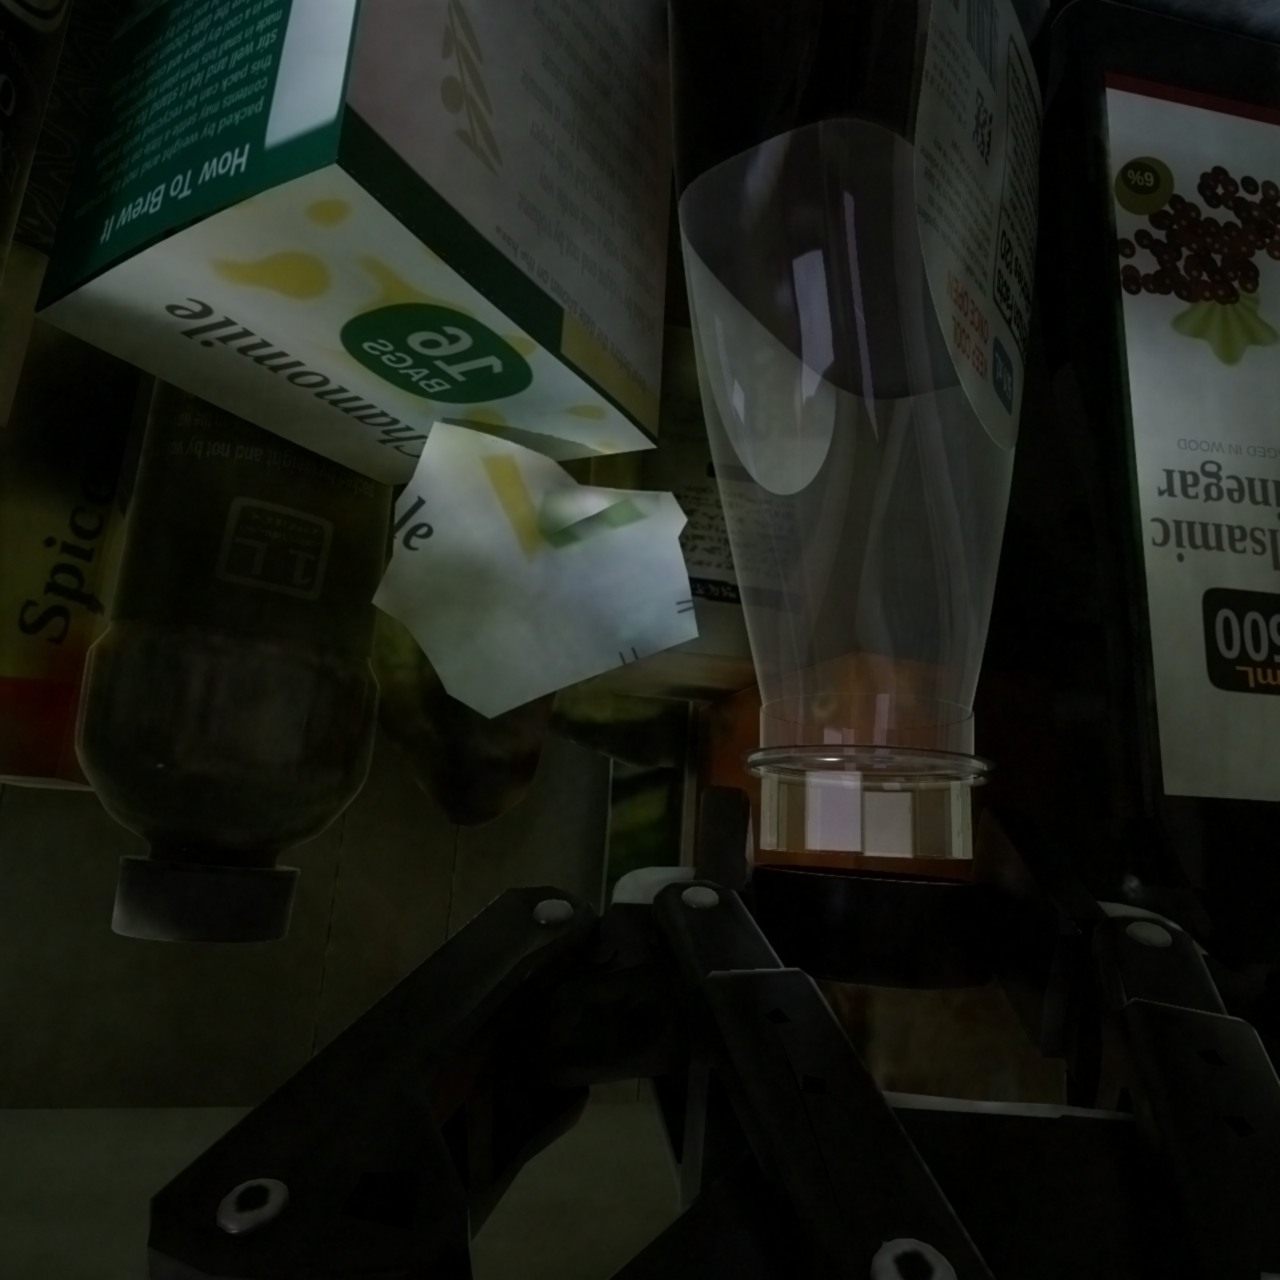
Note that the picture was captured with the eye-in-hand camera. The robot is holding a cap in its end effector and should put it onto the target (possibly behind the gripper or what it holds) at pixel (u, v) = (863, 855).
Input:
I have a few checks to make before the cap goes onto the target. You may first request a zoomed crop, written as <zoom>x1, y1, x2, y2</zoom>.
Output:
<zoom>650, 710, 1090, 1150</zoom>
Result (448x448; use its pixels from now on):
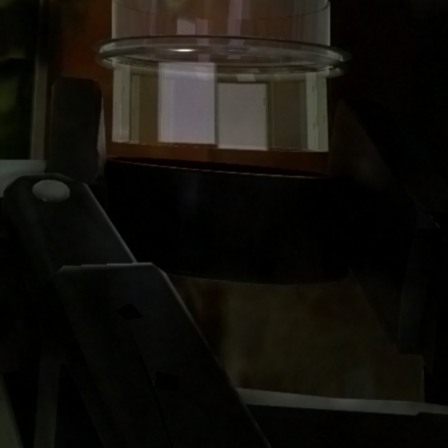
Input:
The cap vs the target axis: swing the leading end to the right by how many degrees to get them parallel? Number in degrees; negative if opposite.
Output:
0
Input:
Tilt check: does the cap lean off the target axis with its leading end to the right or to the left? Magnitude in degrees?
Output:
0°
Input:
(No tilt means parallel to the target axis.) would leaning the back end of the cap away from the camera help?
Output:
no
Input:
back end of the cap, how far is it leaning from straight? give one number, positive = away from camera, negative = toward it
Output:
+3°
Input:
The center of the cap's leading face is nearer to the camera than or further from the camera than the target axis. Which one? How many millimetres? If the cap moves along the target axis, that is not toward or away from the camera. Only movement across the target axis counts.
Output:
Can't tell exactly from this view: probably between 4 mm nearer and 23 mm further. A closer look or another angle would help.
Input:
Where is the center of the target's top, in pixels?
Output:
(217, 147)
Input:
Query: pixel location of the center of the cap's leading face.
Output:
(218, 164)
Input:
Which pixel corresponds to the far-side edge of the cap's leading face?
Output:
(218, 159)
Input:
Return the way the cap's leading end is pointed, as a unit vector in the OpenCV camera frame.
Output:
[0.06, -0.98, 0.18]
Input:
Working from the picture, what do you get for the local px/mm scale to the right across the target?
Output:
6.5
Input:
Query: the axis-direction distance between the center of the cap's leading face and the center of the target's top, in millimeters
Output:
3 mm
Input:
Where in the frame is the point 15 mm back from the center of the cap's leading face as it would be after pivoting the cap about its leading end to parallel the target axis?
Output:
(217, 262)
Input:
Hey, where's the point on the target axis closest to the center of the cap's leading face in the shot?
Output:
(216, 164)
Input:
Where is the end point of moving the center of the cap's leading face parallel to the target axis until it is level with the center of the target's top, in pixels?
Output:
(218, 148)
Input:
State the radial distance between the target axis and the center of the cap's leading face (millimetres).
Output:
3 mm
